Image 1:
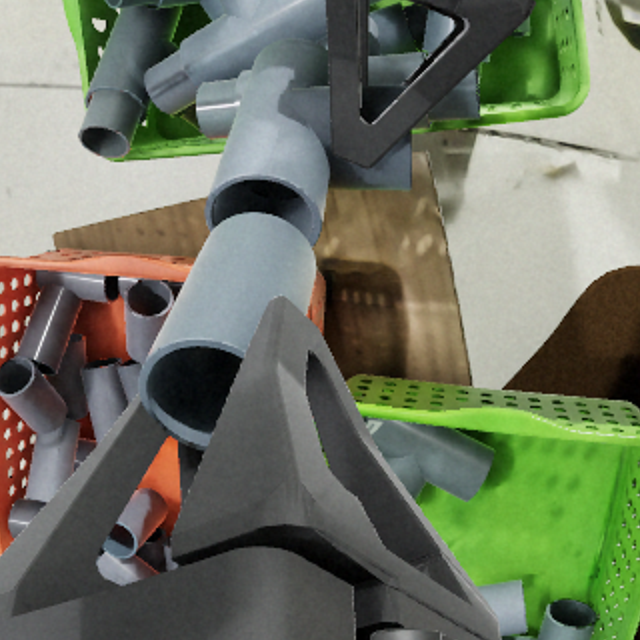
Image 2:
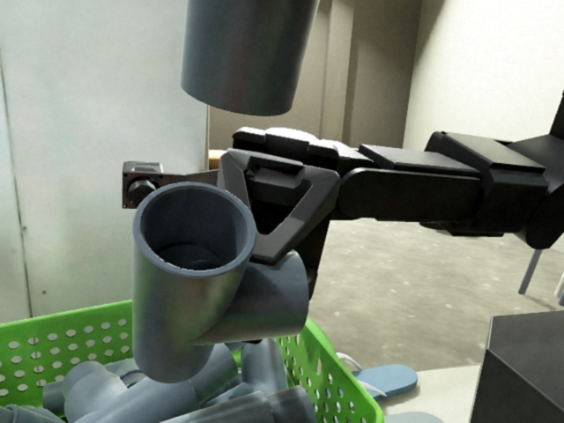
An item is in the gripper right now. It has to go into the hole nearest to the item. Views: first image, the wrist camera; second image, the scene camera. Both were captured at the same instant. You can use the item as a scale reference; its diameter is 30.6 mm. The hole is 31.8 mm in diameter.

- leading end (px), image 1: [259, 264]
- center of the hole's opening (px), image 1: [262, 221]
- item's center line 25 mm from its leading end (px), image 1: [240, 315]
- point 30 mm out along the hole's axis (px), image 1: [246, 287]
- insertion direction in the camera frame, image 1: [0.19, -0.73, 0.66]
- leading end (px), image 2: [237, 93]
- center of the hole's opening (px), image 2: [198, 224]
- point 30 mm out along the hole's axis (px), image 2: [213, 151]
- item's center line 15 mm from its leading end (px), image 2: [247, 35]
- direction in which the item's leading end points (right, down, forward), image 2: [-0.24, 0.81, 0.54]
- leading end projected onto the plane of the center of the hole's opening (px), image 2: [215, 187]
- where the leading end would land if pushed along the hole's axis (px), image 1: [278, 180]

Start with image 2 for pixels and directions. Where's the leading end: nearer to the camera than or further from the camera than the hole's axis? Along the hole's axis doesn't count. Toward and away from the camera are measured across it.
further

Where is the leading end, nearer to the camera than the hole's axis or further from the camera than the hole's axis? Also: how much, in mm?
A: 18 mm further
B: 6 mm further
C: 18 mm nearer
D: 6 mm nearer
A

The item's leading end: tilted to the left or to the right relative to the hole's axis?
right

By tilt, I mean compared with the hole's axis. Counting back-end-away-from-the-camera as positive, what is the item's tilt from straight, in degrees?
14 degrees

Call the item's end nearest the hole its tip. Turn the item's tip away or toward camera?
away
